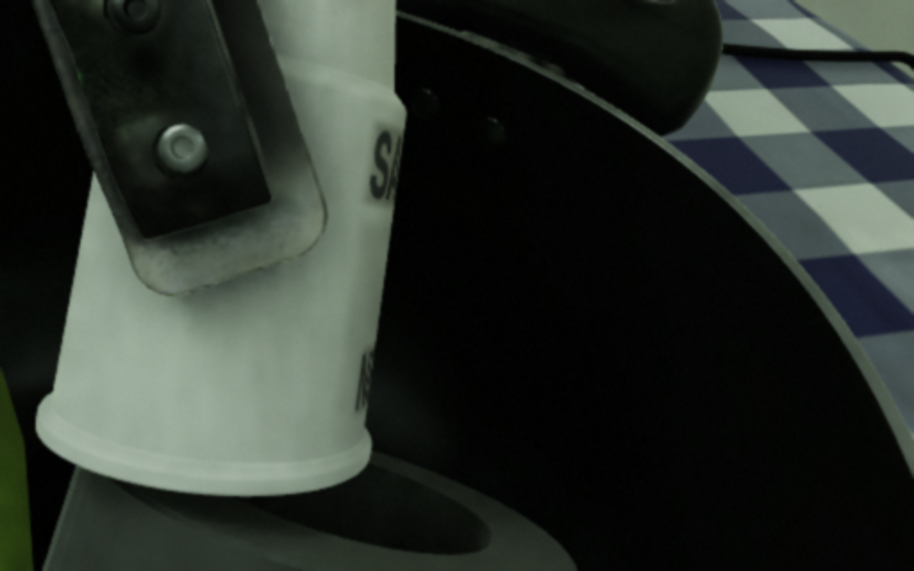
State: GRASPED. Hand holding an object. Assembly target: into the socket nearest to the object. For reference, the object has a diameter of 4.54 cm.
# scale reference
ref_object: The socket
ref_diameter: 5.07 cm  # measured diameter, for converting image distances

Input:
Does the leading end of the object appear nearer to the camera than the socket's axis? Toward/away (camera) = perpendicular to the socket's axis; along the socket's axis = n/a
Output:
yes
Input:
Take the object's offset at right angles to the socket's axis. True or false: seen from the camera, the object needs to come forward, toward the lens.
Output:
False
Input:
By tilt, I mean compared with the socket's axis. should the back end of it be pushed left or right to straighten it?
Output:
right
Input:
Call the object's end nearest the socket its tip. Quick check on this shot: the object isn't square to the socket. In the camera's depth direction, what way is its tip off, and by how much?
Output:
Away from the camera, 6°
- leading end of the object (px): [211, 435]
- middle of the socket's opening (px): [342, 489]
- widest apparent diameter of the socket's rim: 319 px
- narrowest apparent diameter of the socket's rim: 79 px
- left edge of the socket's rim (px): [187, 445]
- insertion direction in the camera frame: [-0.30, 0.95, -0.02]
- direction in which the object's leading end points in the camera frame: [-0.18, 0.98, 0.10]
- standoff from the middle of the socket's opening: 5.7 mm
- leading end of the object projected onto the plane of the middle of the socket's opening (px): [199, 473]
